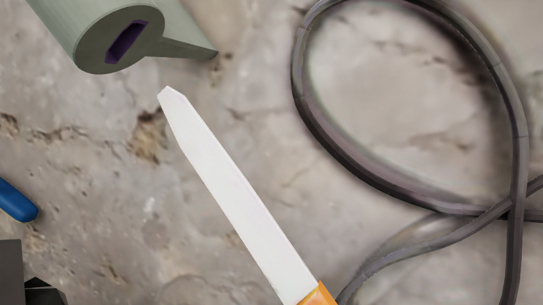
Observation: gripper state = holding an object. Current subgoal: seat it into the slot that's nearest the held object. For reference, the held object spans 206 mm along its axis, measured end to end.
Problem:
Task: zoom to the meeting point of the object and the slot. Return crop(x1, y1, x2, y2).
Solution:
crop(0, 0, 250, 250)
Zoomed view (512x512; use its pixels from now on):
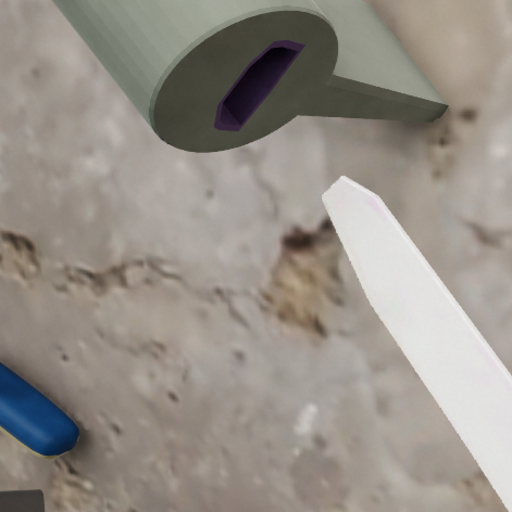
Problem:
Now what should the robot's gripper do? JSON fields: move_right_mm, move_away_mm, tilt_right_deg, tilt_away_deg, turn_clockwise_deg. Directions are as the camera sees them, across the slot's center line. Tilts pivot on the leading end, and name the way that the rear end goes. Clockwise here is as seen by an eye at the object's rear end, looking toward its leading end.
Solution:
{"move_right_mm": -0.3, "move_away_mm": -11.8, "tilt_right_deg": 3, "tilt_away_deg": -1, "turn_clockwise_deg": 0}
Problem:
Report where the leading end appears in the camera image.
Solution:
(332, 185)
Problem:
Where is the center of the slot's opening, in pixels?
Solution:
(253, 87)
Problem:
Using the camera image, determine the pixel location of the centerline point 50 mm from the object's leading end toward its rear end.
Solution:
(476, 394)
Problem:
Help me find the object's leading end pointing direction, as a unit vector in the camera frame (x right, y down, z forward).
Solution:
[-0.56, -0.83, -0.01]
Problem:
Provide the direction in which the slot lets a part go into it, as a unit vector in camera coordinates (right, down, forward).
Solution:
[-0.62, -0.79, 0.00]
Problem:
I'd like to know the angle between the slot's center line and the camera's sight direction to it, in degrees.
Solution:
60.2°
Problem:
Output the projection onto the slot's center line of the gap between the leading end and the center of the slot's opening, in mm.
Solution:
18.1 mm
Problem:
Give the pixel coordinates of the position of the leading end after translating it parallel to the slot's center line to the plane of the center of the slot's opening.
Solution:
(276, 113)
